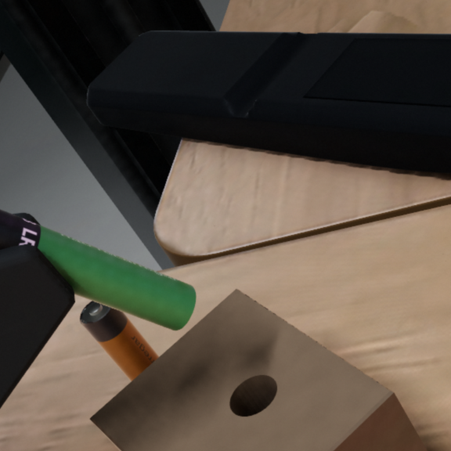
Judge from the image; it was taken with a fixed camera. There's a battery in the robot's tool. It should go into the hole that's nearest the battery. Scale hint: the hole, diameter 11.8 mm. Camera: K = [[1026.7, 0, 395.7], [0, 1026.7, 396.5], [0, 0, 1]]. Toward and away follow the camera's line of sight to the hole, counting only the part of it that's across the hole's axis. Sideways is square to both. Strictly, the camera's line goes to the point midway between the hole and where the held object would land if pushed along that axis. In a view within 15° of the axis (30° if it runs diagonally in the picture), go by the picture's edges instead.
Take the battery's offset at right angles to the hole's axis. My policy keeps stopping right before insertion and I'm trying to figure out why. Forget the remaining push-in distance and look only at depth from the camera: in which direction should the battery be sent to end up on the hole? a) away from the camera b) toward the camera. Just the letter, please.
b
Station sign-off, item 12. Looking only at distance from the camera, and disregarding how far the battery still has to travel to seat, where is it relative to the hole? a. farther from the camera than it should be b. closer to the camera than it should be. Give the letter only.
a
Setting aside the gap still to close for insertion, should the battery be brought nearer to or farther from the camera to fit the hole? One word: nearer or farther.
nearer
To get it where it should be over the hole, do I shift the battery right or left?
right
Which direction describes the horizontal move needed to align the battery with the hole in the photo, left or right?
Right
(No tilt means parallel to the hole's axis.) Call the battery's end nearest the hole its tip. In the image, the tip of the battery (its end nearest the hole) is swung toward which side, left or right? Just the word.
right
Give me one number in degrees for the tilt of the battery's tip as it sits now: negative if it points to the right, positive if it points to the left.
-30°
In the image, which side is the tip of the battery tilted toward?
Right
